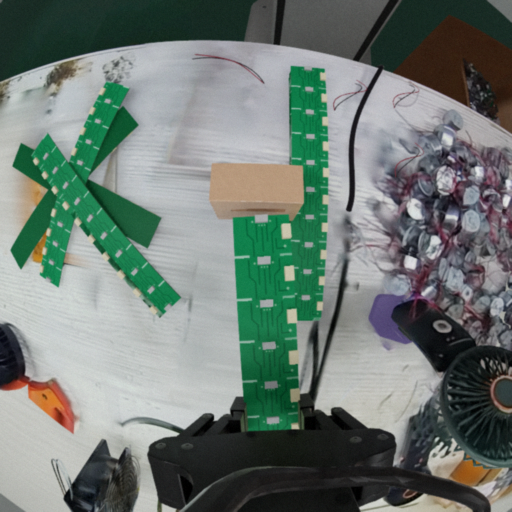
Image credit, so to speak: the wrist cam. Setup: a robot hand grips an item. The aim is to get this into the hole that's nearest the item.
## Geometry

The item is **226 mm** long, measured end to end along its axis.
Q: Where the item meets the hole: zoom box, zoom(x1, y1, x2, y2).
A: zoom(70, 130, 350, 410)
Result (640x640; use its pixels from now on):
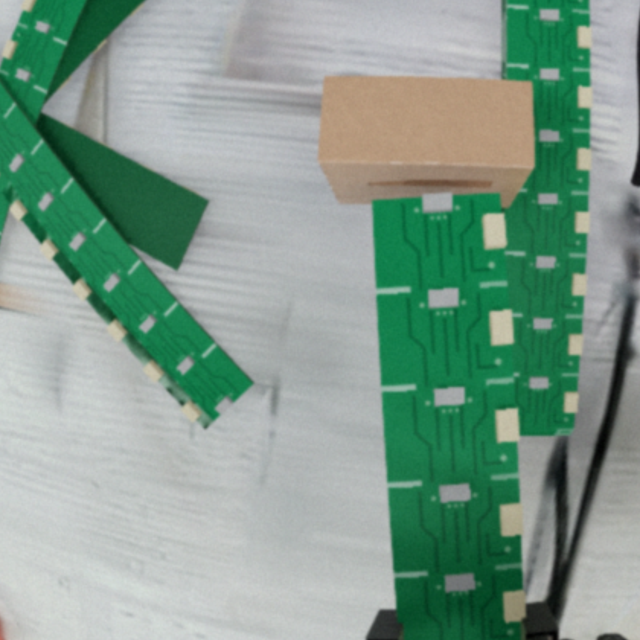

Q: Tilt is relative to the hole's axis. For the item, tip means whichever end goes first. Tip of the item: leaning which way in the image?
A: Left

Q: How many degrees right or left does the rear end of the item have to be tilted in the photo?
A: 5° left.

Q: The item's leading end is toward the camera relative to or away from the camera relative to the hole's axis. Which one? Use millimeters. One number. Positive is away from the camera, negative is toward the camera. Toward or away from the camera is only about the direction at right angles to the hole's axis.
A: -18.9

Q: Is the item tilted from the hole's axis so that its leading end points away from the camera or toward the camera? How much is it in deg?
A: 0 deg

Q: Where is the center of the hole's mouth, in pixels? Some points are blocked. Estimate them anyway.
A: [429, 182]

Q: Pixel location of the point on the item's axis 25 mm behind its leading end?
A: [443, 299]

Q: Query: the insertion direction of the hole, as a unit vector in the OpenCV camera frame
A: [0.02, -0.99, 0.11]

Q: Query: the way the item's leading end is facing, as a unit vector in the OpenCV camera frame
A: [-0.06, -0.99, 0.12]

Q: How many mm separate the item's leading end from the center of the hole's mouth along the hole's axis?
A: 8.6 mm

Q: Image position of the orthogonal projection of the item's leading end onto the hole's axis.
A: [428, 213]

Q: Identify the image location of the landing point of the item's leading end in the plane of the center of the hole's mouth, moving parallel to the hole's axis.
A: [436, 160]
